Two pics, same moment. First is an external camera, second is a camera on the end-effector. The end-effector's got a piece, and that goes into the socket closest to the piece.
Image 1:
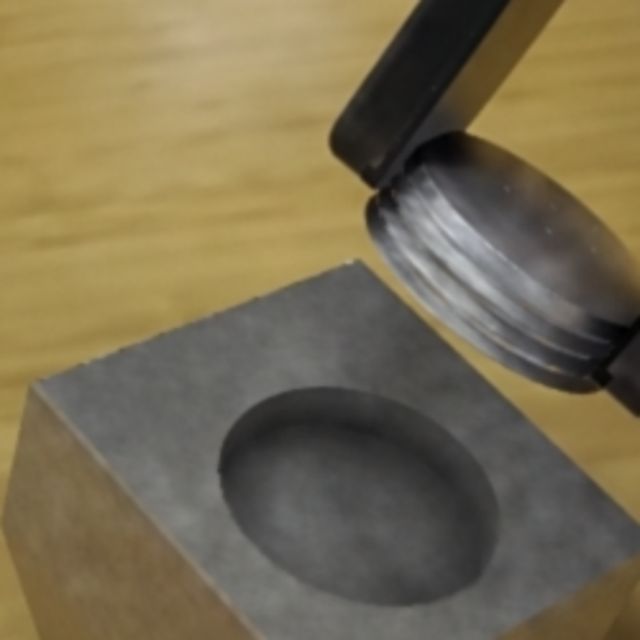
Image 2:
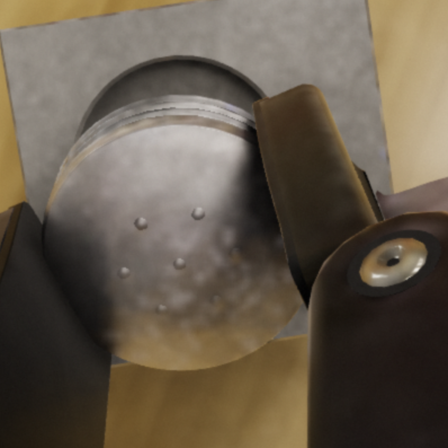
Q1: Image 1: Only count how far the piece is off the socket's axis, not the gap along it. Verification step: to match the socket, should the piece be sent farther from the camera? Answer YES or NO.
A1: NO
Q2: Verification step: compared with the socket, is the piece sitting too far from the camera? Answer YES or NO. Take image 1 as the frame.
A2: YES
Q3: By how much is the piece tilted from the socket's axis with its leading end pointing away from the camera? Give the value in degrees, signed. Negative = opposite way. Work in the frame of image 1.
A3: -15
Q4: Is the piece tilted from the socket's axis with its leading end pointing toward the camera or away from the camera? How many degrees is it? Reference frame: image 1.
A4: Toward, 15°
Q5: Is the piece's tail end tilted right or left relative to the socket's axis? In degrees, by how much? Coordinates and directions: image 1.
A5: Right, 13°
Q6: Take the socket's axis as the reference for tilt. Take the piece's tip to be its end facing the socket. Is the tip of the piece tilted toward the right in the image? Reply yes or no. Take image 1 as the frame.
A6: no
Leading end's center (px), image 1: (489, 289)
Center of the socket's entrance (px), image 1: (361, 491)
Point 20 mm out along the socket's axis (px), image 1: (417, 362)
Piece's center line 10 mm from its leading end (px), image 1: (549, 212)
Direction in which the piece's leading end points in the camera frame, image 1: [-0.52, 0.68, 0.52]
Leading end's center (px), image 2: (181, 221)
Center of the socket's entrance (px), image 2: (182, 168)
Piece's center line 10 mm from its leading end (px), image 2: (180, 260)
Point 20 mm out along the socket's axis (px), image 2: (182, 171)
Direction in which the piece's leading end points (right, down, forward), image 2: [-0.02, -0.42, 0.91]
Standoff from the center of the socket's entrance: 29.0 mm
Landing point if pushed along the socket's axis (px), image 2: (180, 206)
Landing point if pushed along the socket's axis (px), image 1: (402, 480)
